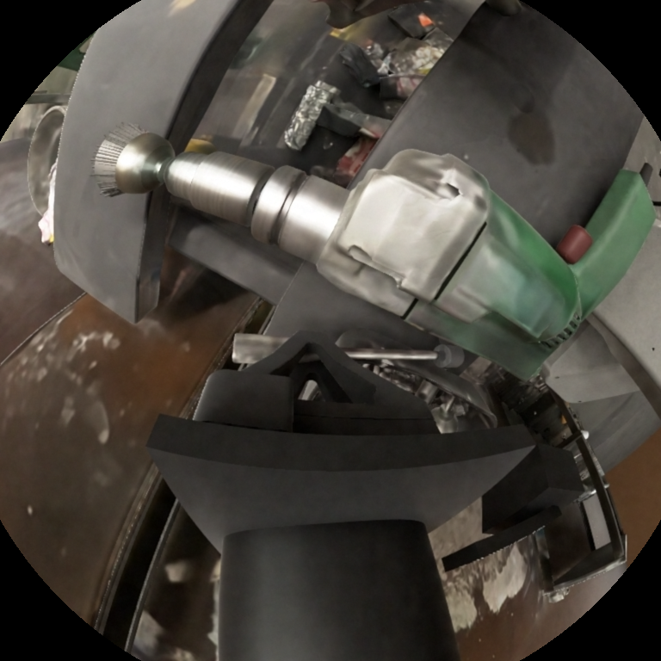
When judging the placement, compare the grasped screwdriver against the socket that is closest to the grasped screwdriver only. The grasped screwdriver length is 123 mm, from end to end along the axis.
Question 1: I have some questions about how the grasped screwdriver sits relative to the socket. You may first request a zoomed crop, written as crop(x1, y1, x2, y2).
crop(390, 310, 490, 410)
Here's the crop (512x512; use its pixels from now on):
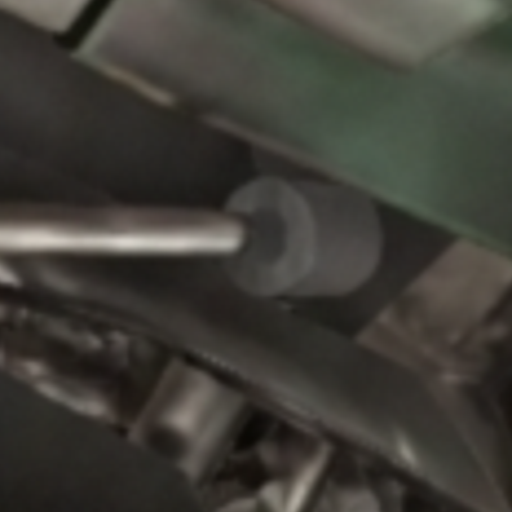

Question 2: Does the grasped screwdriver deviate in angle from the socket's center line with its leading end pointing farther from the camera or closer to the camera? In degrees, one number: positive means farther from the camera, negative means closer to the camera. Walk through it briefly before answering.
Leading end at (246, 232)
30 mm back along its center line: (46, 228)
If it were straight, that would be at (106, 225)
The difference has a component of 70.2 px farther from the camera
At about 6.86 px/mm, that's 70.2 / 6.86 = 10.2 mm
Its rear end leans asin(10.2 / 30) = 20° that way, so its leading end points closer to the camera
So: -20

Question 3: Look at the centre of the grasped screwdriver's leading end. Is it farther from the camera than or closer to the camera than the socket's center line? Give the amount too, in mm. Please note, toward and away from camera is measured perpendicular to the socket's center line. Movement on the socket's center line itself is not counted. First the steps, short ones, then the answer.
Leading end at (246, 232), socket at (264, 237)
Gap along the axis ≈ 4.0 mm
Pushed straight in, it lands at (262, 233)
Its miss has a component of 2.7 px farther from the camera
Scale that way ≈ 6.52 px/mm
Offset = 2.7 / 6.52 = 0.4 mm
So: 0.4 mm farther
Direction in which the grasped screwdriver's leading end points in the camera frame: [0.96, 0.06, 0.26]
